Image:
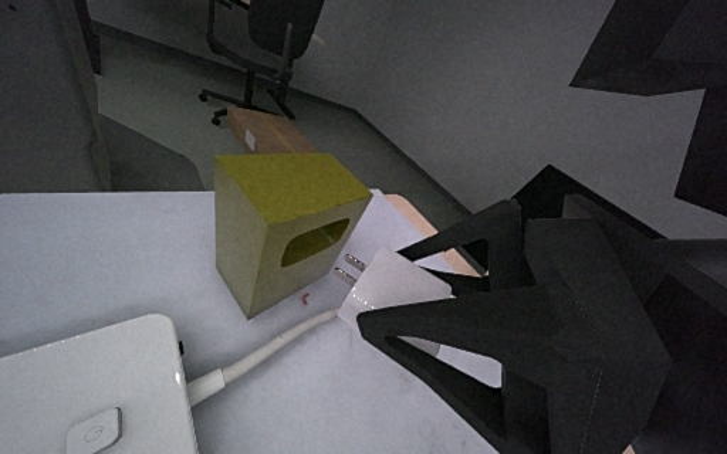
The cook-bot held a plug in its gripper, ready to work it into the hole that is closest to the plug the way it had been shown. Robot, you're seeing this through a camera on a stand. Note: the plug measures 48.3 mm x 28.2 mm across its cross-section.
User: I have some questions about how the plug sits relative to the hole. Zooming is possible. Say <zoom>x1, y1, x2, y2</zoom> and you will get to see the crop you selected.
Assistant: <zoom>250, 180, 430, 360</zoom>
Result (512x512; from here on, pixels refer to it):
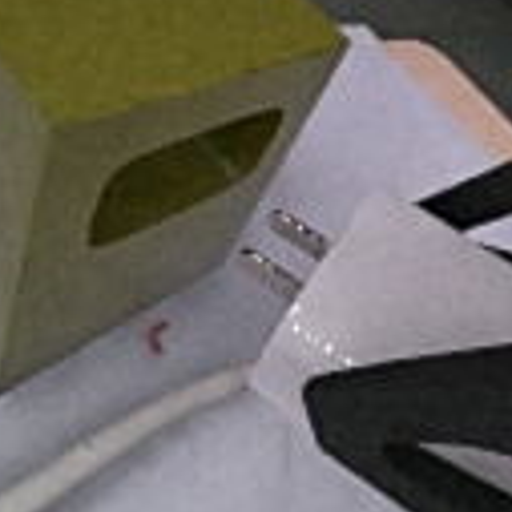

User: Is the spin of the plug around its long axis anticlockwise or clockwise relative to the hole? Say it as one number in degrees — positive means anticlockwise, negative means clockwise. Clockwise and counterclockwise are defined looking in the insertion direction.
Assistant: 6

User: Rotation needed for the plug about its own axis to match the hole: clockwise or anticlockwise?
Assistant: clockwise

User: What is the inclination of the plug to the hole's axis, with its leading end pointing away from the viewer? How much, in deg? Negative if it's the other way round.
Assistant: -5

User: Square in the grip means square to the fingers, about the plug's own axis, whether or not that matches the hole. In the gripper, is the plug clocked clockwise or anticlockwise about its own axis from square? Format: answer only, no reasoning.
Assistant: anticlockwise

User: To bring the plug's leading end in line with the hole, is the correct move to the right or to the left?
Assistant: left

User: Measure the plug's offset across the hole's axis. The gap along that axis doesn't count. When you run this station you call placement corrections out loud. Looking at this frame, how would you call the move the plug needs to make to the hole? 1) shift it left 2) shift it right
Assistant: 1

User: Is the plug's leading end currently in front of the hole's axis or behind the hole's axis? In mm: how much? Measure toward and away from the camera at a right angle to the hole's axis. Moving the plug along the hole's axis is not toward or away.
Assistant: Unclear from this view: somewhere between 10.0 mm in front and 0.0 mm. I'd look again from closer, or from another side.

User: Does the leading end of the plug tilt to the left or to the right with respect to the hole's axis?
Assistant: left

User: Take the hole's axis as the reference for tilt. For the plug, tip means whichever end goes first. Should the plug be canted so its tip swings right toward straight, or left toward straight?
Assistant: Right
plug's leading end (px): (254, 234)
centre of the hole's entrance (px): (194, 173)
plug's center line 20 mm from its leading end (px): (332, 285)
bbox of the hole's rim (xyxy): [87, 108, 282, 248]
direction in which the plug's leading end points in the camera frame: [-0.84, -0.51, 0.16]
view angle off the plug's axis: 80°
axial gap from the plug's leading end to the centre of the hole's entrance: 21.2 mm
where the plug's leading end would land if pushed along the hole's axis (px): (194, 165)
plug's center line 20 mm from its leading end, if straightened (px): (315, 306)
